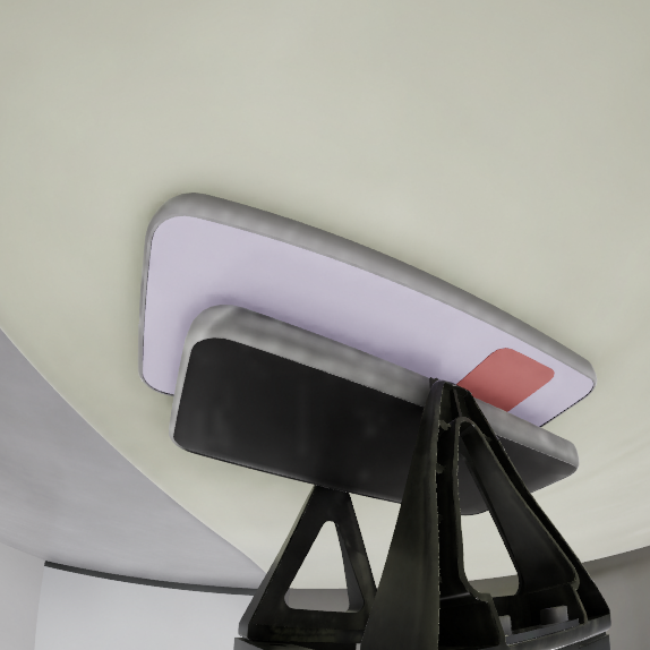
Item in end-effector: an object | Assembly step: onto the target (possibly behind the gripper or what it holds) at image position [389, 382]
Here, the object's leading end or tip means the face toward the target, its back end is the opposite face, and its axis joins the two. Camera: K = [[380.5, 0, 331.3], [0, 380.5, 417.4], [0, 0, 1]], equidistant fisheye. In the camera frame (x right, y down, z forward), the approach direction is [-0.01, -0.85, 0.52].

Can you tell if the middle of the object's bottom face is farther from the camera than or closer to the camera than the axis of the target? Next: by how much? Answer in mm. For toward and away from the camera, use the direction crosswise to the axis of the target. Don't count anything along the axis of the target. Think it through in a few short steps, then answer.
Leading end at (390, 436), target at (389, 382)
Gap along the axis ≈ 7.0 mm
Pushed straight on, it lands at (389, 420)
Its miss has a component of 38.0 px farther from the camera
Scale that way ≈ 1.53 px/mm
Offset = 38.0 / 1.53 = 24.8 mm
Final answer: Farther, 24.8 mm

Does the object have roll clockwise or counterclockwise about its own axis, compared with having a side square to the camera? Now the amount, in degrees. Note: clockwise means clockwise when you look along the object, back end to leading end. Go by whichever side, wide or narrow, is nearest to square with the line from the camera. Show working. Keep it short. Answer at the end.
Across its leading end, its midline runs from (182, 372) to (520, 476)
Square to the camera, that would run from (201, 437) to (579, 432)
So it's rolled about 34° clockwise
Final answer: Clockwise, 34 deg

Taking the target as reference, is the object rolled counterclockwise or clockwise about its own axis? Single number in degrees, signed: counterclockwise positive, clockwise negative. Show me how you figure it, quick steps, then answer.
Across its leading end, its midline runs from (182, 372) to (520, 476)
Matched to the target, that would run from (182, 376) to (524, 474)
So it's rolled about 2° clockwise
Final answer: -2

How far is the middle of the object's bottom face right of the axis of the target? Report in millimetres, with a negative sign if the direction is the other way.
-1.5
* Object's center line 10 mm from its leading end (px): (390, 460)
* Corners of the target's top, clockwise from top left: (147, 197), (608, 383), (483, 464), (136, 390)
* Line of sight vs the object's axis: 61 deg
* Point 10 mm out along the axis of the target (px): (392, 407)
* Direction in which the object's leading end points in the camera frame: [0.07, -0.85, 0.52]
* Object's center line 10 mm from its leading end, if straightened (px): (392, 460)
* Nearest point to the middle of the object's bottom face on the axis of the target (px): (391, 399)
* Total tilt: 4 deg
